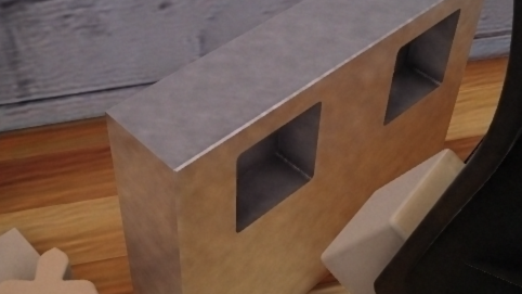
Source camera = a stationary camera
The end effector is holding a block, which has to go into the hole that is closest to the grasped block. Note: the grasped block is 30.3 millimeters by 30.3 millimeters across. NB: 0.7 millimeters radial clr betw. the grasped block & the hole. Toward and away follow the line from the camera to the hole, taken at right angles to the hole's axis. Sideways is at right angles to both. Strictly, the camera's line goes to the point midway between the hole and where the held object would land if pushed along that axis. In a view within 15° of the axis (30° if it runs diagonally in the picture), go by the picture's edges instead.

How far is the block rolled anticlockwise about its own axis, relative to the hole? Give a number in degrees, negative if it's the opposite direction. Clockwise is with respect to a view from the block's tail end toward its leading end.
-6
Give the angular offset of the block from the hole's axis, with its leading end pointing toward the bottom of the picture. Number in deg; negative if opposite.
-11
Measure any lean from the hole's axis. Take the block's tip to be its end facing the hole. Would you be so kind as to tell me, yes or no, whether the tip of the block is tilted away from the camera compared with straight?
No
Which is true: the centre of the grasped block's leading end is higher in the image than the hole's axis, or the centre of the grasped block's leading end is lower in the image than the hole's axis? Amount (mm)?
8.7 mm higher
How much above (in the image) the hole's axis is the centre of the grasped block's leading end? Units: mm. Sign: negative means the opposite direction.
8.7
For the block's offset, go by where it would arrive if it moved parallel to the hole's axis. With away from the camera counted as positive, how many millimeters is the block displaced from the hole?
-6.6 mm
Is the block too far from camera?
No
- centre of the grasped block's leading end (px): (382, 202)
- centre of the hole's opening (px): (278, 168)
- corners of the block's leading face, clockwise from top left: (374, 190), (450, 143), (391, 218), (315, 259)
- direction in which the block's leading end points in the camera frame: [-0.67, -0.74, 0.08]
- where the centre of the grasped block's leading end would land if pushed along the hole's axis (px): (288, 135)
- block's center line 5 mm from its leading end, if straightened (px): (398, 214)
